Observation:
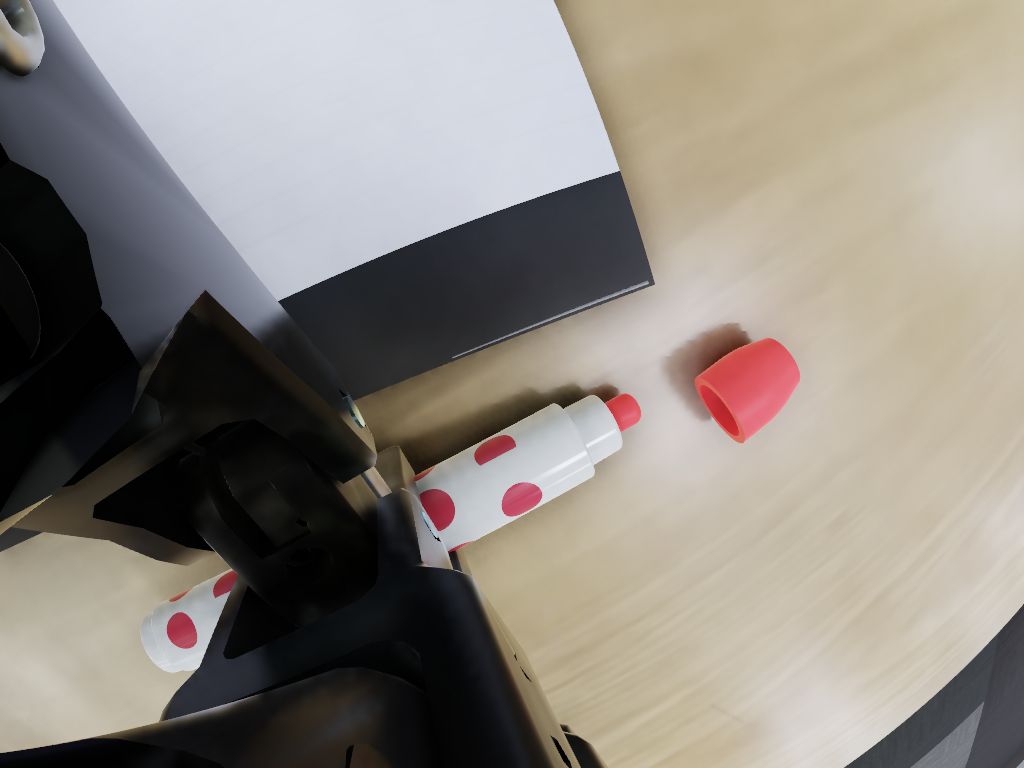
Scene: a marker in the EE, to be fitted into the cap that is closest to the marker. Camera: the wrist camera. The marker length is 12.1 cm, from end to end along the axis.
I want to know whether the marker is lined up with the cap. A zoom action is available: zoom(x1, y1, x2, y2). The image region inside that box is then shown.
zoom(380, 140, 830, 590)
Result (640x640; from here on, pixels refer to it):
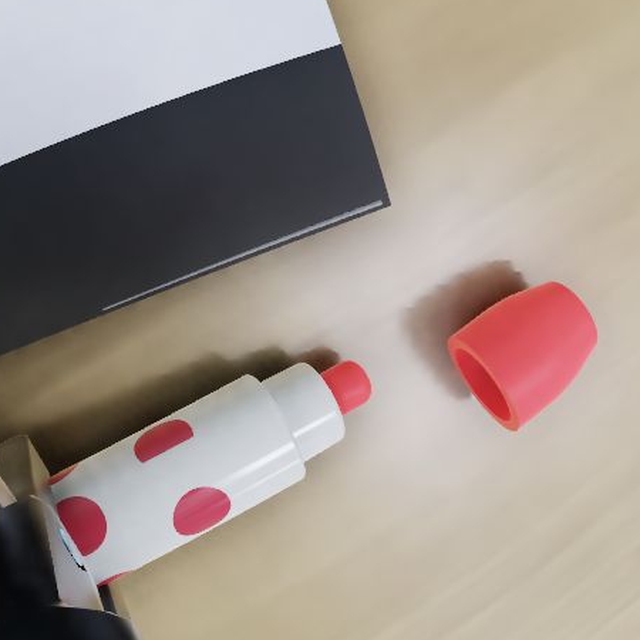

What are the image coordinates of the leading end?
(363, 376)

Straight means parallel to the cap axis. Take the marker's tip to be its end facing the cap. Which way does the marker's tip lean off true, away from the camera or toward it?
Away

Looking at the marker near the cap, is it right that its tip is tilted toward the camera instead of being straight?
No

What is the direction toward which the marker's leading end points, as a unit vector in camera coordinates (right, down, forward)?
[0.88, -0.46, 0.13]

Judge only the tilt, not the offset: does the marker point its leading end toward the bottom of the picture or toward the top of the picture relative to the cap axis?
Down

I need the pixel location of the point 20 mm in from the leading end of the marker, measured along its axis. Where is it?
(245, 442)

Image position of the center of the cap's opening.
(482, 384)

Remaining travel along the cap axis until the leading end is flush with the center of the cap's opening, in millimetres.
14 mm

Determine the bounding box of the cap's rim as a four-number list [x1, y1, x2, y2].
[455, 347, 510, 420]

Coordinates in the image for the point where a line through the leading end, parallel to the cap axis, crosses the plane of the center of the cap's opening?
(439, 321)
